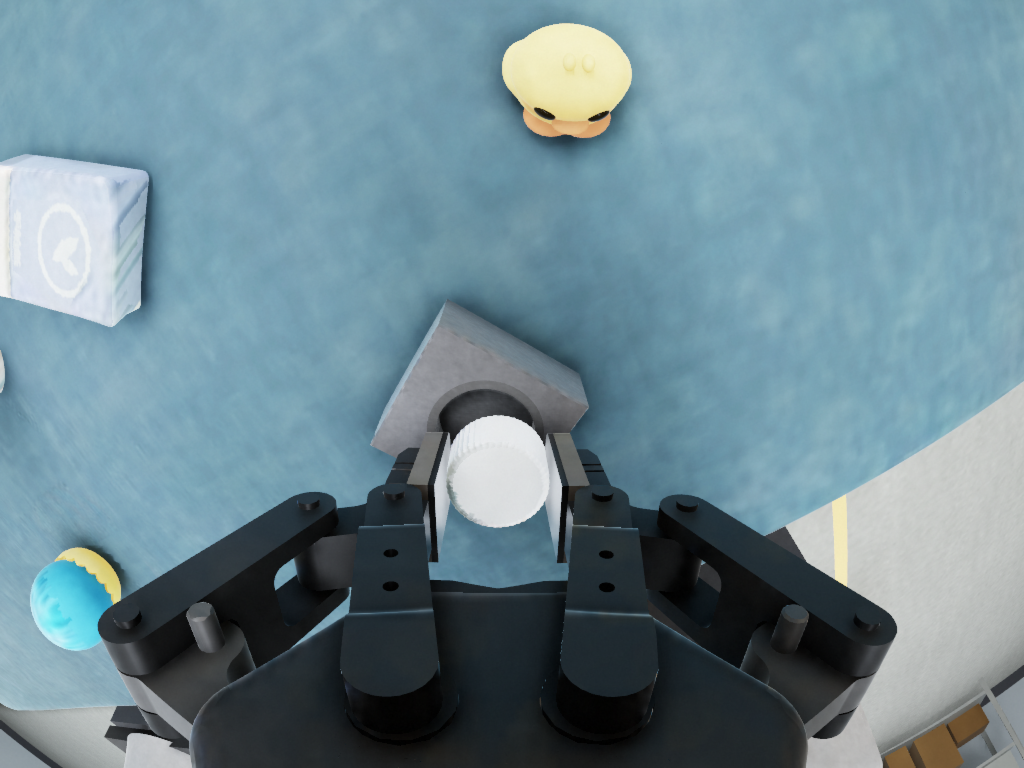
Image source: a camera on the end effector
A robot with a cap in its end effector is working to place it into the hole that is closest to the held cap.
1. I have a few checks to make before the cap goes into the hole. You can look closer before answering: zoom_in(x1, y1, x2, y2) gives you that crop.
zoom_in(390, 330, 600, 540)
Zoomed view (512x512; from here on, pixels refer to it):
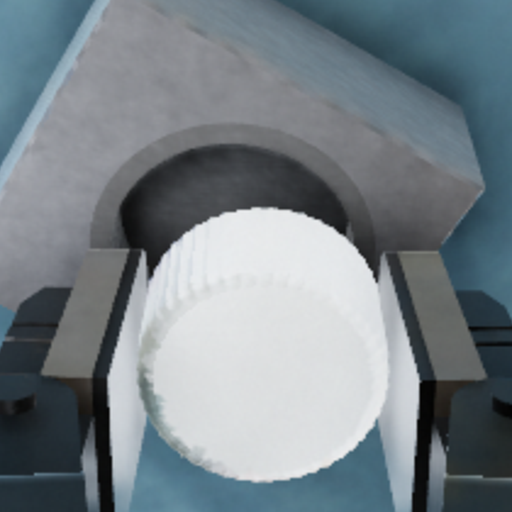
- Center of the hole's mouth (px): [232, 252]
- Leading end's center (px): [262, 315]
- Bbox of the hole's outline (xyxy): [111, 144, 352, 349]
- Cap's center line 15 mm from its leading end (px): [262, 375]
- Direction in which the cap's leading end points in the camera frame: [-0.02, -0.33, 0.94]
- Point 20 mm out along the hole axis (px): [226, 344]
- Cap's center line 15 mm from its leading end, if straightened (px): [261, 388]
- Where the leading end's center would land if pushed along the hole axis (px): [263, 294]

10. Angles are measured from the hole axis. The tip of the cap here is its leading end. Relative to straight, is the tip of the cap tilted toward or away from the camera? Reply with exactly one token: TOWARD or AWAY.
AWAY

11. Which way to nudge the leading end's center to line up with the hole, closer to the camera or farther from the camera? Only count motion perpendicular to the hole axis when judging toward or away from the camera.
Closer

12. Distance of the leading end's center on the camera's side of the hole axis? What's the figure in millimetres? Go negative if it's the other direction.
-6

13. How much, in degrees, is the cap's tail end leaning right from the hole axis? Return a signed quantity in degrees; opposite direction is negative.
0
